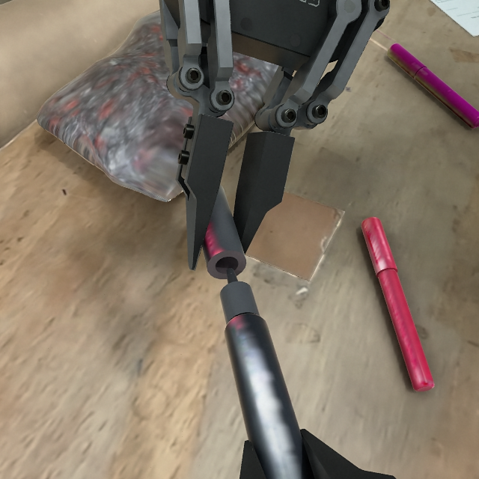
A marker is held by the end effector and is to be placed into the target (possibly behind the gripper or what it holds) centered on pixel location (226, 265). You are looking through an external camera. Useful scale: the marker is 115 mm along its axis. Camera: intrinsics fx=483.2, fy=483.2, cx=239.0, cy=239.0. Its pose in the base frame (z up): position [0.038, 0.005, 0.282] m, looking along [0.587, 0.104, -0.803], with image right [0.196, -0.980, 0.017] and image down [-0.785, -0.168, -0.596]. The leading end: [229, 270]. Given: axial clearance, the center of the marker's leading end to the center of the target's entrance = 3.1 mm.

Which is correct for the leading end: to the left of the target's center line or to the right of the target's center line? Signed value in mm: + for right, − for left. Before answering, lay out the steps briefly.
Leading end at [229, 270], target at [226, 265]
Gap along the axis ≈ 3.1 mm
Pushed straight in, it lands at [228, 264]
Its miss has a component of 1.4 px right
Scale that way ≈ 2.62 px/mm
Offset = 1.4 / 2.62 = 0.5 mm
Answer: 0.5
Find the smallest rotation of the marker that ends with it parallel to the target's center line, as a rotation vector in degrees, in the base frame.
[1, -3, 1]
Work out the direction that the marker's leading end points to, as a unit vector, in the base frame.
[0.89, 0.37, -0.26]
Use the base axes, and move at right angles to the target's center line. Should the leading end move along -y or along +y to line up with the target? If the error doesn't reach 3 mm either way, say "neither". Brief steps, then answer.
Move right ≈ -0.5 mm, along [0.42, -0.90, 0.14]
Move to the far side ≈ 0.1 mm, along [-0.12, -0.21, -0.97]
y: -0.5 × -0.9 + 0.1 × -0.21 = 0.4 mm
Answer: neither
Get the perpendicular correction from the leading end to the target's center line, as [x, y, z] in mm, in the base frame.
[-0.2, 0.5, -0.2]
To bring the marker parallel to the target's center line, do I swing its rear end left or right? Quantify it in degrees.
0°
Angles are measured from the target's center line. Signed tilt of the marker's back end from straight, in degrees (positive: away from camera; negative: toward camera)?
-3°
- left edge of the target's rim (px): [215, 268]
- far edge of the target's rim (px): [229, 273]
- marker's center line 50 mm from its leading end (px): [259, 381]
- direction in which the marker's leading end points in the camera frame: [-0.19, -0.61, 0.77]
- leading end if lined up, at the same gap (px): [228, 270]
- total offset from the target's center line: 0.5 mm
